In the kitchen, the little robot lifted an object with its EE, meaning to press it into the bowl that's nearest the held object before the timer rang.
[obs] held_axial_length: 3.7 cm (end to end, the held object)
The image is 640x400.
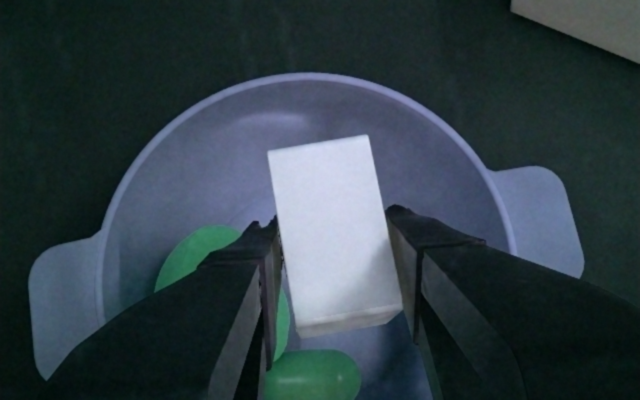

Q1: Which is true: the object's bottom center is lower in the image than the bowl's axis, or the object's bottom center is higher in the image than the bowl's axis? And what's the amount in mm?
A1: lower, 1.6 mm
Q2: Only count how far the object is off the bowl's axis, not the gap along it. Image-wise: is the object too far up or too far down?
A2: Too far down
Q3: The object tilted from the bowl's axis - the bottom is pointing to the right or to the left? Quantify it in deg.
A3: 0°
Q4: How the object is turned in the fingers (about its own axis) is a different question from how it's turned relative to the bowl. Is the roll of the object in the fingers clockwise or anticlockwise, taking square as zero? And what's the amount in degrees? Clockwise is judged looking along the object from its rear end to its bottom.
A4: anticlockwise, 7°
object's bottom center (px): x=330, y=258
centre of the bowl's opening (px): x=307, y=265
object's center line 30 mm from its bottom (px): x=332, y=233
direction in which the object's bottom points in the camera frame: [0.00, 0.26, 0.97]
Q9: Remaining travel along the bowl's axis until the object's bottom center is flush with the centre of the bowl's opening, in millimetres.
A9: Hard to tell from nearly end-on: roughly 11 to 30 mm. A look from the side would help.
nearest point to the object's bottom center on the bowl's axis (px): x=306, y=252
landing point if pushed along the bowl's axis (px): x=328, y=271
